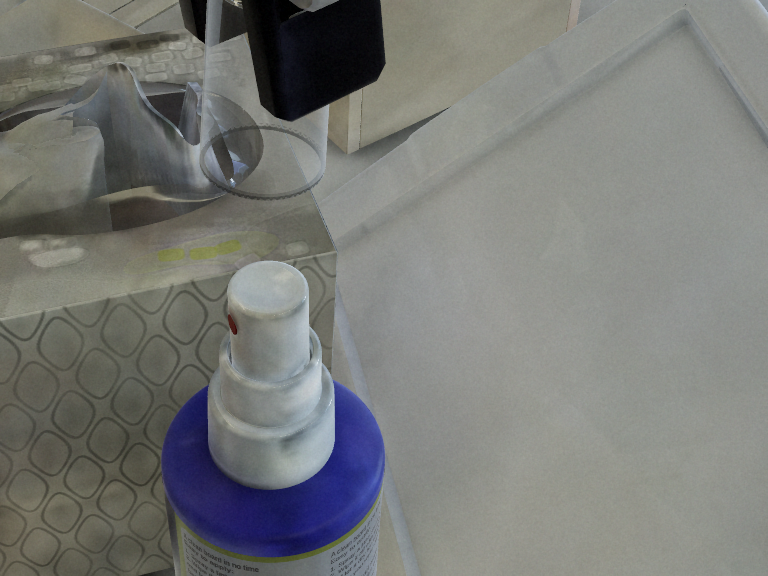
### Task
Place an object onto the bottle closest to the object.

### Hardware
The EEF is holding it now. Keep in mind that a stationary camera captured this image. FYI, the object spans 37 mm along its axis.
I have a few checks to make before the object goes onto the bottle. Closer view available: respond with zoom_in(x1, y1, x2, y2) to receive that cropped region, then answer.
zoom_in(110, 60, 410, 360)
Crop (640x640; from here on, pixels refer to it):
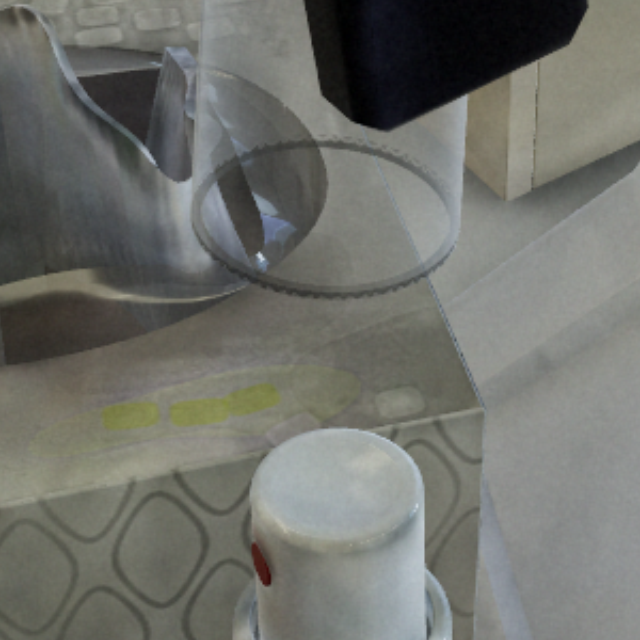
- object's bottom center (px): (325, 218)
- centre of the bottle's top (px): (337, 483)
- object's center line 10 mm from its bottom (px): (331, 120)
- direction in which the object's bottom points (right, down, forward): [-0.10, 0.75, 0.65]
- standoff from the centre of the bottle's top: 30 mm
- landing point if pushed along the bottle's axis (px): (334, 460)
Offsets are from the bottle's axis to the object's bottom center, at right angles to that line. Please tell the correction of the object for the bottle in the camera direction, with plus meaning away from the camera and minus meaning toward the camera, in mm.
-3 mm
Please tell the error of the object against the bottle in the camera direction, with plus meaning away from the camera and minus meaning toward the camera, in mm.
+3 mm
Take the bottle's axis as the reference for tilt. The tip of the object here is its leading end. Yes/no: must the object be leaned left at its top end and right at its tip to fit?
yes
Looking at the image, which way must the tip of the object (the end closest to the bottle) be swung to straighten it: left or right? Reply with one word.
right
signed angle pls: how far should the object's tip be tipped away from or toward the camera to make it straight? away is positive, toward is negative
+5°
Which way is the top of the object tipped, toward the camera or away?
away
